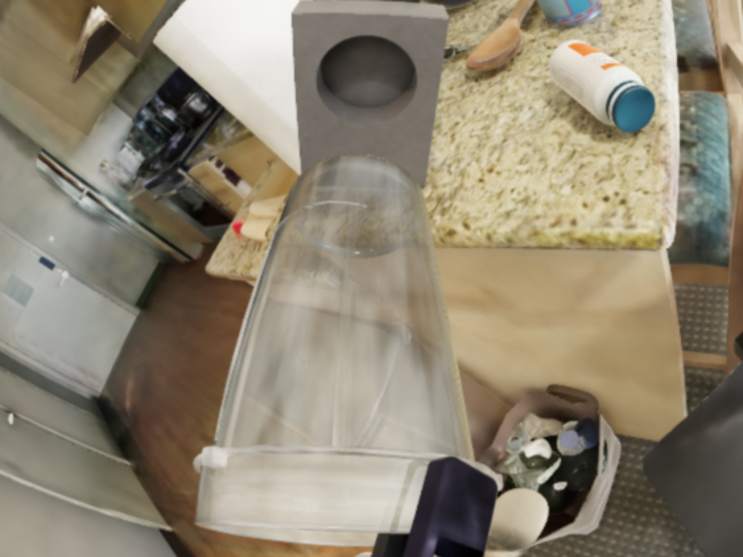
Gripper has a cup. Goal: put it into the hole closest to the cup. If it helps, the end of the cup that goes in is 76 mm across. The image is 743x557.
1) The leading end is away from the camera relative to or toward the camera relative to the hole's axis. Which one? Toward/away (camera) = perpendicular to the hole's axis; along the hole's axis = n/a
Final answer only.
toward
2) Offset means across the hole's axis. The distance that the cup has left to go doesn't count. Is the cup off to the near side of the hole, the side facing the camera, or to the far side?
near
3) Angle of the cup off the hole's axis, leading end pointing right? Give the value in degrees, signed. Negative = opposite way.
0
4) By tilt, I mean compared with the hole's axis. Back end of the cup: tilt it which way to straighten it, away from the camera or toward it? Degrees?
Toward the camera, 2°
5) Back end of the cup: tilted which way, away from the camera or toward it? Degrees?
Away from the camera, 2°
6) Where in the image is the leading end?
[356, 206]
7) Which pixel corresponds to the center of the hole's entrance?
[366, 81]
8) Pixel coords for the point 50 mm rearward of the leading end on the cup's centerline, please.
[351, 283]
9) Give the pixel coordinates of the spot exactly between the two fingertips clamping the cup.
[447, 473]
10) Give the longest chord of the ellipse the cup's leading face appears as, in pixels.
134 px
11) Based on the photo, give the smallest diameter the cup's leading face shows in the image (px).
97 px
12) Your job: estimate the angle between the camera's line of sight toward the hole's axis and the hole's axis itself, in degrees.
25°
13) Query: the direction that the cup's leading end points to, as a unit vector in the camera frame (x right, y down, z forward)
[-0.03, -0.80, 0.59]
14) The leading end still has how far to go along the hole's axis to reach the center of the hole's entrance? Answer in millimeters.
Can't tell exactly from this far: roughly 155 to 193 mm. A closer look would help.
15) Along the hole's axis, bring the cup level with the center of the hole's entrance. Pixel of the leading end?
[366, 77]
